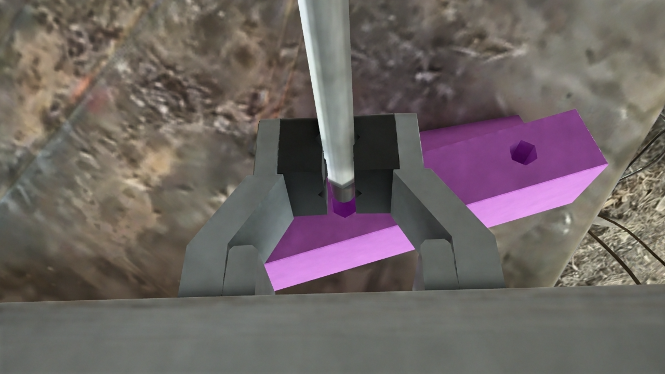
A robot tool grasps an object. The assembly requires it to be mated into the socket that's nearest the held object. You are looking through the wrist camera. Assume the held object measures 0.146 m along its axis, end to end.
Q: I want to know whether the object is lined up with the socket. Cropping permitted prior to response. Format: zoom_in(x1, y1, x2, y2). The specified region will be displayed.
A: zoom_in(290, 100, 480, 290)
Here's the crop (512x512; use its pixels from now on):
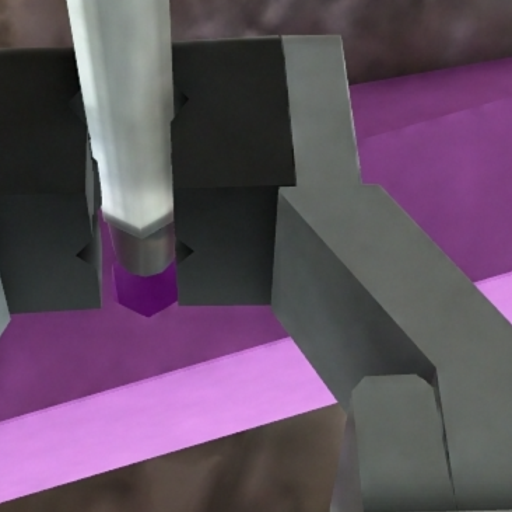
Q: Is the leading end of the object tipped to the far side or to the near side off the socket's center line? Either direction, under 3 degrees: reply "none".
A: none
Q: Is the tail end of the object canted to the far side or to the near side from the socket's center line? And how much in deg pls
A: Near side, 1 degree
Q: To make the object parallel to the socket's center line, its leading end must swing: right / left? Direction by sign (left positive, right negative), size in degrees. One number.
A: 0
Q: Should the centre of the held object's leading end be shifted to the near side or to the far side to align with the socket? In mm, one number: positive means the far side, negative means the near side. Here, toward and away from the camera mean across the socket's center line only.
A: 7.6
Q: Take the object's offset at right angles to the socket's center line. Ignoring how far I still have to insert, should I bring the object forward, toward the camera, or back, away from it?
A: I should bring it back.
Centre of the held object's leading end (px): (145, 250)
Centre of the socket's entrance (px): (147, 280)
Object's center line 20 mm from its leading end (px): (137, 168)
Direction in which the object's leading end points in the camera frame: [0.06, 0.39, 0.92]
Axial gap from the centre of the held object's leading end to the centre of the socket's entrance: 26.6 mm
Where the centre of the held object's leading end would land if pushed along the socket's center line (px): (154, 336)
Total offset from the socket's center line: 7.6 mm
